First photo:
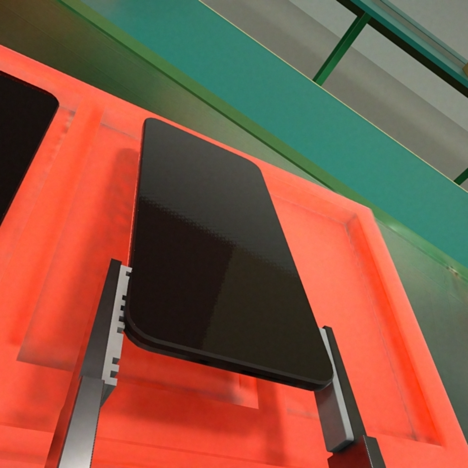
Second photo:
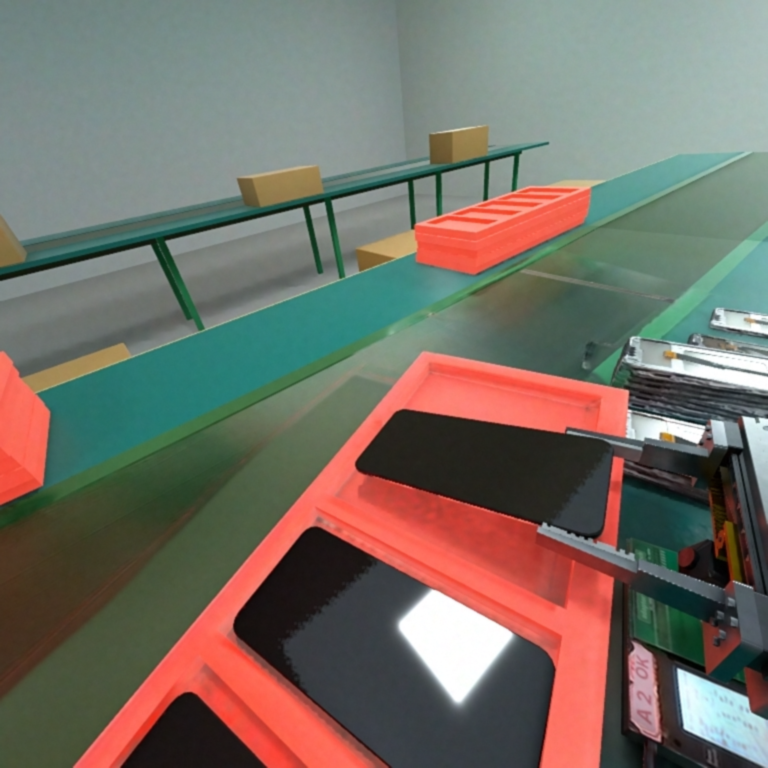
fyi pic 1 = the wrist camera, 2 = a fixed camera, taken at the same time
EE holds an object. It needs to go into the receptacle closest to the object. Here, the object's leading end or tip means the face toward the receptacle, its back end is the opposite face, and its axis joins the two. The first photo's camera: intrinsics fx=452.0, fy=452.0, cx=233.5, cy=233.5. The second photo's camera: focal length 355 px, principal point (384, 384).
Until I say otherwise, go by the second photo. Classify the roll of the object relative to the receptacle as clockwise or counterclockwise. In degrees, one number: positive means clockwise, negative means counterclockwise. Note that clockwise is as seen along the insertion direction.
0

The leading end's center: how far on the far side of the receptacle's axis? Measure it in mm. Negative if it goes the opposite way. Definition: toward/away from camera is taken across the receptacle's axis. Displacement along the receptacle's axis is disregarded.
10

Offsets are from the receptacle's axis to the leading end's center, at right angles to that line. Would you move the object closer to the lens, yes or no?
Yes

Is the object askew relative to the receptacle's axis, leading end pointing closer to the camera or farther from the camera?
Closer

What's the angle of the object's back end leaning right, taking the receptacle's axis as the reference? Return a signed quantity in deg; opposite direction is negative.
-9
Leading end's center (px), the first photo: (211, 225)
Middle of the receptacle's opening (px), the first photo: (165, 227)
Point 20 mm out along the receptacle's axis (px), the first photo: (183, 199)
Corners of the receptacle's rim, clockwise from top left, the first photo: (105, 103), (237, 163), (257, 414), (14, 360)
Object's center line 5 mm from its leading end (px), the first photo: (216, 217)
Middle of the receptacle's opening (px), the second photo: (450, 489)
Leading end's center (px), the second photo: (472, 461)
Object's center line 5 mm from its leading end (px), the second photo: (471, 456)
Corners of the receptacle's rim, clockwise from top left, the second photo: (384, 419), (589, 486), (565, 610), (322, 492)
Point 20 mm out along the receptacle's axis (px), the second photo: (450, 471)
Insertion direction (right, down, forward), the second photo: [0.12, 0.81, 0.58]
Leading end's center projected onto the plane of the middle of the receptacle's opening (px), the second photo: (471, 479)
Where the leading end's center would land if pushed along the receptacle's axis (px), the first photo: (192, 252)

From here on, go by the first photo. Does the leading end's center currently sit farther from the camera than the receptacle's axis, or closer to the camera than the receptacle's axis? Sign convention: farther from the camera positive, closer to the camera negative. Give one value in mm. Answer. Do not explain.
-5
